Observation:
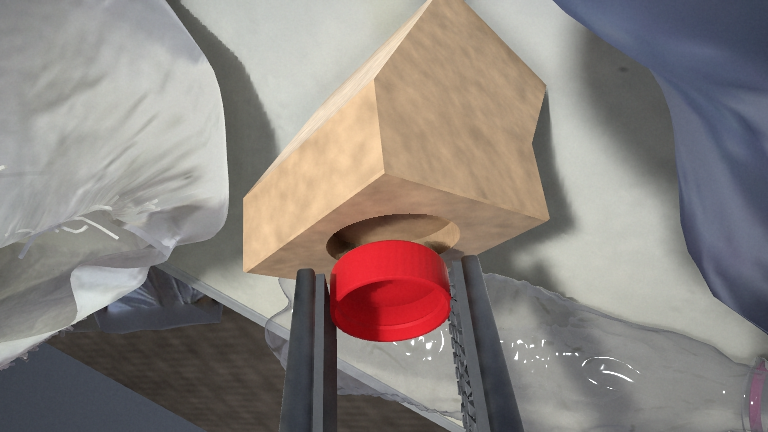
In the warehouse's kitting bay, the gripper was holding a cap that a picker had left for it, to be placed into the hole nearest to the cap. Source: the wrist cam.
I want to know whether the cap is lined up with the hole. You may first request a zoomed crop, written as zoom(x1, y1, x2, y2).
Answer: zoom(200, 80, 510, 390)
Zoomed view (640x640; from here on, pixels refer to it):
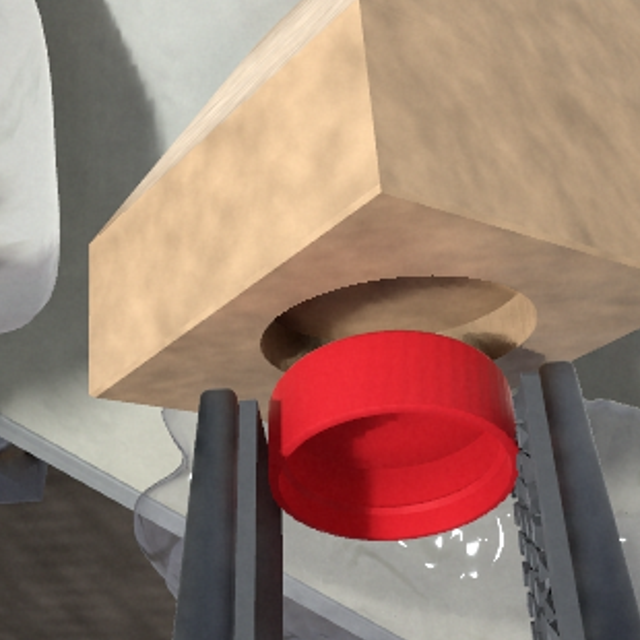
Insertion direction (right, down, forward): [-0.10, -0.90, 0.42]
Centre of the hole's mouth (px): (399, 336)
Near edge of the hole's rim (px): (393, 277)
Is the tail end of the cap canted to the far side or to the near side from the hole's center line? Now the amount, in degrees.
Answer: Near side, 16 degrees
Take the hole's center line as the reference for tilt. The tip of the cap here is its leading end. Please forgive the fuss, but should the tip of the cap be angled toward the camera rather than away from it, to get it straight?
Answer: Yes
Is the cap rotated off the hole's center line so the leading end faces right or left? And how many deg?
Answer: Right, 1 degree
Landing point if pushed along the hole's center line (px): (382, 336)
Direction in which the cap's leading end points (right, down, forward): [-0.06, -0.75, 0.66]
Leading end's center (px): (389, 401)
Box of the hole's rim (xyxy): [261, 275, 537, 385]
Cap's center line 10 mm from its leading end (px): (394, 468)
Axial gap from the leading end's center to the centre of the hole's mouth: 9 mm
